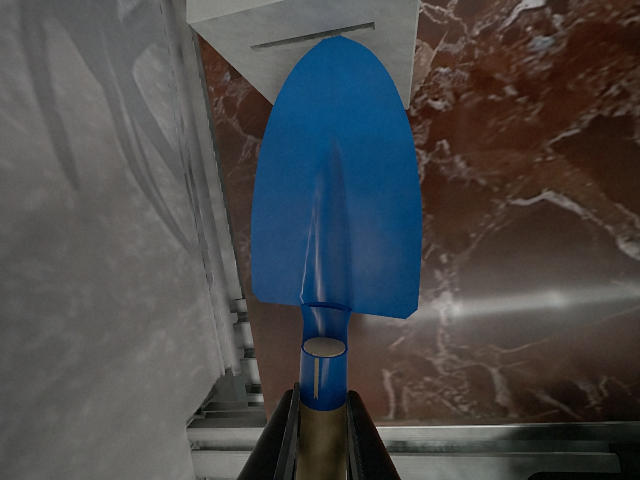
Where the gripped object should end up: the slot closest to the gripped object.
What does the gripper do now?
Move the gripped object 7.8 mm to the left and 3.9 mm further from the camera. Then push it straight in.
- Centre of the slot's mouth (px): (309, 40)
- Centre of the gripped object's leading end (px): (331, 38)
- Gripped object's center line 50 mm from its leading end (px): (328, 185)
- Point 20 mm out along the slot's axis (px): (307, 98)
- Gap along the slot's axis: 1.6 mm
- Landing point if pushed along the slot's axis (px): (332, 33)
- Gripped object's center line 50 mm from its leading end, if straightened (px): (325, 185)
